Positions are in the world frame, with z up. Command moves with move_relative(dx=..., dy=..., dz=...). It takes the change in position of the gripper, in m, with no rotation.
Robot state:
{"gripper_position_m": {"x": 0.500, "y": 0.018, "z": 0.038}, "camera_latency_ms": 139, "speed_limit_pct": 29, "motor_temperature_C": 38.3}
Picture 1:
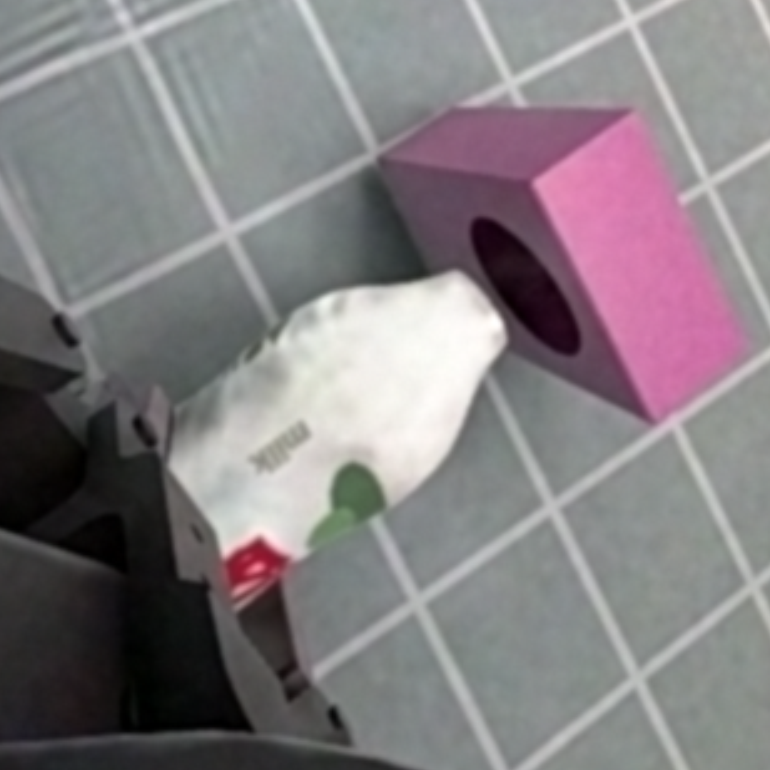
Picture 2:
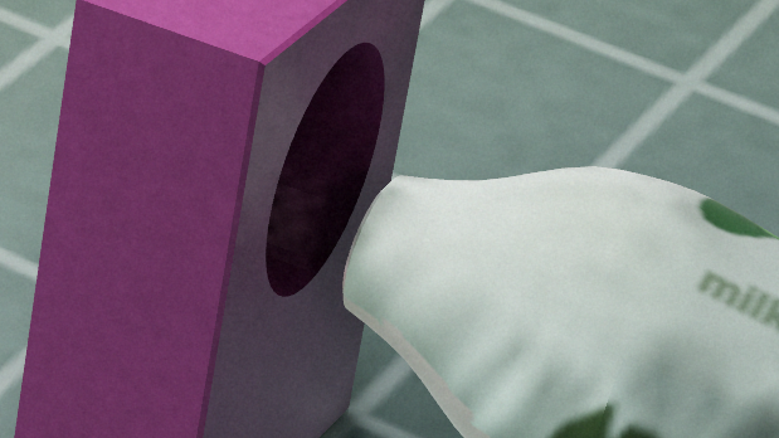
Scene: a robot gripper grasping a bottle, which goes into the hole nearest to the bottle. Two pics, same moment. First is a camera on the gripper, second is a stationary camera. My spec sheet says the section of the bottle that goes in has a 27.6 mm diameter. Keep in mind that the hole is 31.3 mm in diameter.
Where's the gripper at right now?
{"x": 0.500, "y": 0.018, "z": 0.038}
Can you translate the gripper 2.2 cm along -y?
move_relative(dx=0.000, dy=-0.022, dz=0.000)
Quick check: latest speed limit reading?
29%
